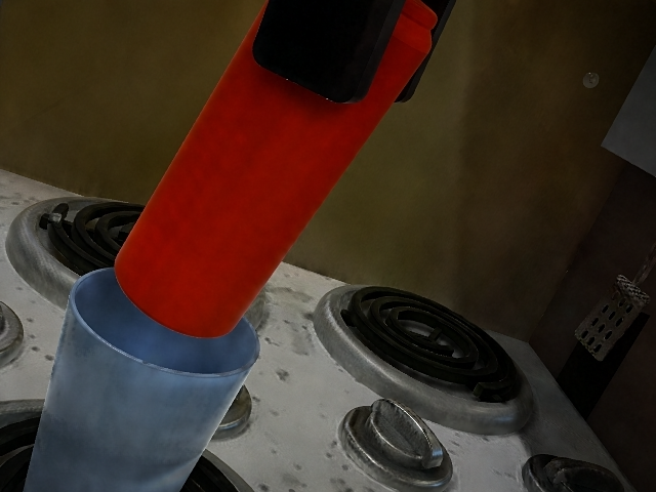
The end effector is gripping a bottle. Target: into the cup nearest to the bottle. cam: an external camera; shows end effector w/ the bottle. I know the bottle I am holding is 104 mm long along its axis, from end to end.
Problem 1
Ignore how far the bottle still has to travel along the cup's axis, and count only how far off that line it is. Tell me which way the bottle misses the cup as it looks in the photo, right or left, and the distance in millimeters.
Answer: Left, 0.6 millimeters

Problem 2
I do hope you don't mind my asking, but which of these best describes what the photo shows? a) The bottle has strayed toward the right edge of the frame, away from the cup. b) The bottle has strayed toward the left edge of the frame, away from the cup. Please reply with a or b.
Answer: b

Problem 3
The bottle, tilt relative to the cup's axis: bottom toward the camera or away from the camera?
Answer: away

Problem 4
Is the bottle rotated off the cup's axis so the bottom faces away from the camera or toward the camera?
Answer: away

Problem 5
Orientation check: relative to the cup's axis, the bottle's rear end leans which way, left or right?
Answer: right

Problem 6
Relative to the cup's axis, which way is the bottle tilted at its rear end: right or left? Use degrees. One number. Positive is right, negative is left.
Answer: 10.5

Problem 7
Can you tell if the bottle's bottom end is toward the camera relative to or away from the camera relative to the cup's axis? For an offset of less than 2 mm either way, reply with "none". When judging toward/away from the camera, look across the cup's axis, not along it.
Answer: none

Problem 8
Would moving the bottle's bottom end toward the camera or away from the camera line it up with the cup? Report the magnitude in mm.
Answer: away, 0.5 mm

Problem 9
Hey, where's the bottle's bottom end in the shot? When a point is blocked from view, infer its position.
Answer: (175, 293)

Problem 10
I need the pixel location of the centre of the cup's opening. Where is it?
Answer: (169, 318)

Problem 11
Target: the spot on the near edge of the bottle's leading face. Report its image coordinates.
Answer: (160, 328)

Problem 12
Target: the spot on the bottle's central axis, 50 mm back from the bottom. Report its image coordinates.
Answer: (283, 126)

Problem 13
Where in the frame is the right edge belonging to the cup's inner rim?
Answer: (256, 348)

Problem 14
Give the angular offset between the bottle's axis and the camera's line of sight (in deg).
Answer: 59.9°

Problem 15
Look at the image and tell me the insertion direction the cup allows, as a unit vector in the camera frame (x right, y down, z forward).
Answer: [-0.38, 0.87, 0.31]

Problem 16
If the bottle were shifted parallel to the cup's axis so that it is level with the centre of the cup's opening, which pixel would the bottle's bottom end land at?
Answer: (166, 318)

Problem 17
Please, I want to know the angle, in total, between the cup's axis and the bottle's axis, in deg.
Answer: 11.6°
